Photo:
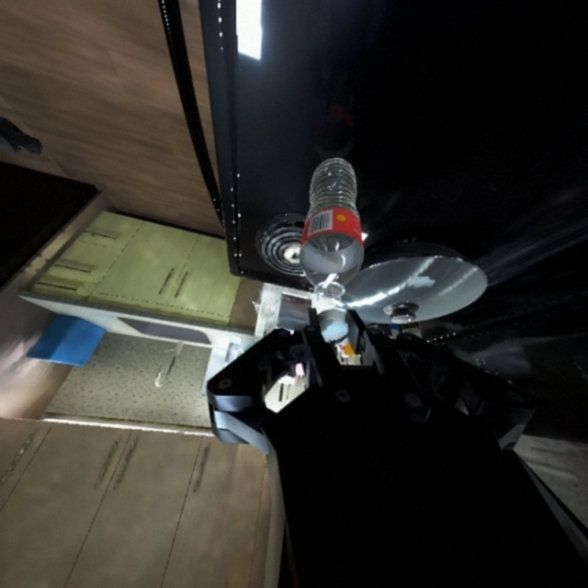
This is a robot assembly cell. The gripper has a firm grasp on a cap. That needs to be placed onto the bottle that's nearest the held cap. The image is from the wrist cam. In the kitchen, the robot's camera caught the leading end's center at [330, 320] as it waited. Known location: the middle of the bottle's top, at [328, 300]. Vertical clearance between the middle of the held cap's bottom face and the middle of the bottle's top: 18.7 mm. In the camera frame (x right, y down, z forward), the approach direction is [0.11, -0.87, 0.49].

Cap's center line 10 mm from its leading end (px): [332, 329]
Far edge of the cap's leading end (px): [331, 331]
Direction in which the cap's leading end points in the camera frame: [0.02, -0.63, 0.78]
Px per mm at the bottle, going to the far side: 0.5
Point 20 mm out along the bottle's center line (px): [328, 320]
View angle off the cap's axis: 47°
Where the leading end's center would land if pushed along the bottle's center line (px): [330, 301]
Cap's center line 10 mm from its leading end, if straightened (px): [330, 331]

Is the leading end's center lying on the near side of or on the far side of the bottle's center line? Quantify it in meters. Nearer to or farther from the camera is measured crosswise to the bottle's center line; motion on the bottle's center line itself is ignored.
Far side, 0.0022 m

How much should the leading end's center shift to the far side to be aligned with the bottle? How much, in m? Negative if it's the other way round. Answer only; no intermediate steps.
-0.0022

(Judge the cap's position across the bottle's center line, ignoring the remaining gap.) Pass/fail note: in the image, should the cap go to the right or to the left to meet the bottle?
To the left

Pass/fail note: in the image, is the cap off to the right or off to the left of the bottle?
Off to the right

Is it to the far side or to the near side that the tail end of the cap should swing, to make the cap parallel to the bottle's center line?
Far side

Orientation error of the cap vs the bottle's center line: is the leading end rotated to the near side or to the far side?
Far side

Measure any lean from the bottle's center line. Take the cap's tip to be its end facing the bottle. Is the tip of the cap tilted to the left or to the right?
The tip is tilted to the left.
